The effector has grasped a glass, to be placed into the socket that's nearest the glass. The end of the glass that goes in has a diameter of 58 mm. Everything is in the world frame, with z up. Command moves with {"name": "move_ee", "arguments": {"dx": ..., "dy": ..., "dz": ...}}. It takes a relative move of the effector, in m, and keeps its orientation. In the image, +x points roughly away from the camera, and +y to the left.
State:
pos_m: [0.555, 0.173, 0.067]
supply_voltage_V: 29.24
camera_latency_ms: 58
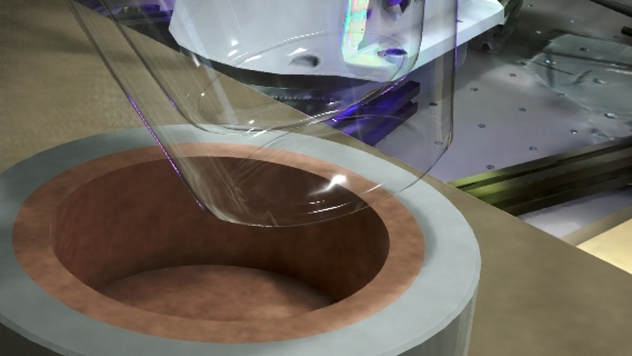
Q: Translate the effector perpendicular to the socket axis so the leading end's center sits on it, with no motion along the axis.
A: {"name": "move_ee", "arguments": {"dx": -0.005, "dy": 0.017, "dz": 0.000}}
